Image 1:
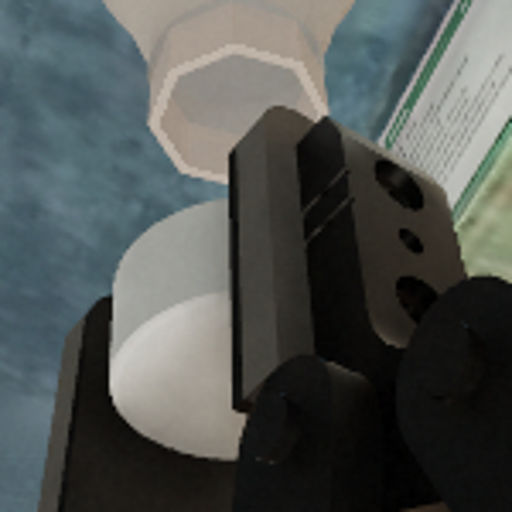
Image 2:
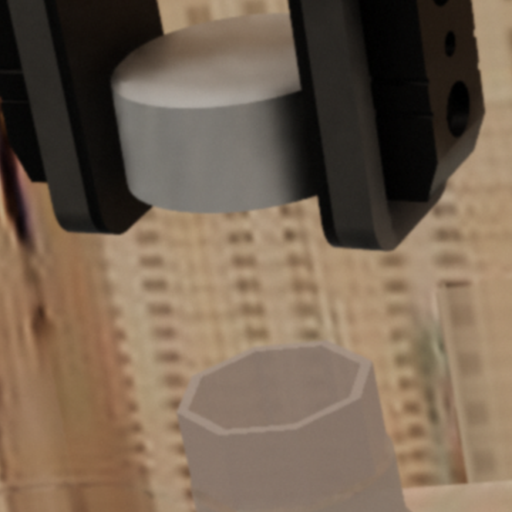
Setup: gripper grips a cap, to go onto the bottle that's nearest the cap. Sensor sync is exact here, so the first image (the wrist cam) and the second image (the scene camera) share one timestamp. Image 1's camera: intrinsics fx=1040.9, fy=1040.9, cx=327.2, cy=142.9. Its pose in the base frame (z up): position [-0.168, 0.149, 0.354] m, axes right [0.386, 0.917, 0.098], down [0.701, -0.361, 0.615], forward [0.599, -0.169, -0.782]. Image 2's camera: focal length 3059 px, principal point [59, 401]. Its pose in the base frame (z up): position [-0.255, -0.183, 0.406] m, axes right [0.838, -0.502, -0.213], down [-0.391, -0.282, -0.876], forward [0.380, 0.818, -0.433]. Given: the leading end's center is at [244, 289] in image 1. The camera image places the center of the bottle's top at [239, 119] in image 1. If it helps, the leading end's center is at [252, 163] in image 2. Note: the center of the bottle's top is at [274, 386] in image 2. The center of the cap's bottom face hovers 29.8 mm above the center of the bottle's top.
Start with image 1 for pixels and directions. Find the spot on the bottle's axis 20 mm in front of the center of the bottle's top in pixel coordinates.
[244, 215]

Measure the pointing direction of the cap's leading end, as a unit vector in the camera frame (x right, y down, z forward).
[-0.12, -0.65, 0.75]

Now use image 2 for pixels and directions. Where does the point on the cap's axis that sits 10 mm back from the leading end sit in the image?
[241, 85]

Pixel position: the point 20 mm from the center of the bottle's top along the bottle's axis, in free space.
[244, 241]

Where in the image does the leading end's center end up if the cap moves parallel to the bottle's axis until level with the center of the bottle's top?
[297, 382]

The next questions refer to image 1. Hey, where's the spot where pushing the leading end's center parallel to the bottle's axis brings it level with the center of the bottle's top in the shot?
[236, 135]

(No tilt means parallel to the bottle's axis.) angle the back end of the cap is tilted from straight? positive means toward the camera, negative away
-3.1°

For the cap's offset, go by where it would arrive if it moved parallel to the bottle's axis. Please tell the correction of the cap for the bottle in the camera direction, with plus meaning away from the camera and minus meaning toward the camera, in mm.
-2.8 mm

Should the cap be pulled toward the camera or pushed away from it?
pulled

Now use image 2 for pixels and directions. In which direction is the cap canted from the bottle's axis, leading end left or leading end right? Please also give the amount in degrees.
2.9 deg left

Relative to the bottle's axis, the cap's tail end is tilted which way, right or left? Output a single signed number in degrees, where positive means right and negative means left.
2.9

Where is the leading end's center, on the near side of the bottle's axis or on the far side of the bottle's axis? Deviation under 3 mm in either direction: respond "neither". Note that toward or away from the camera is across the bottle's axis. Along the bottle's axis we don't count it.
neither
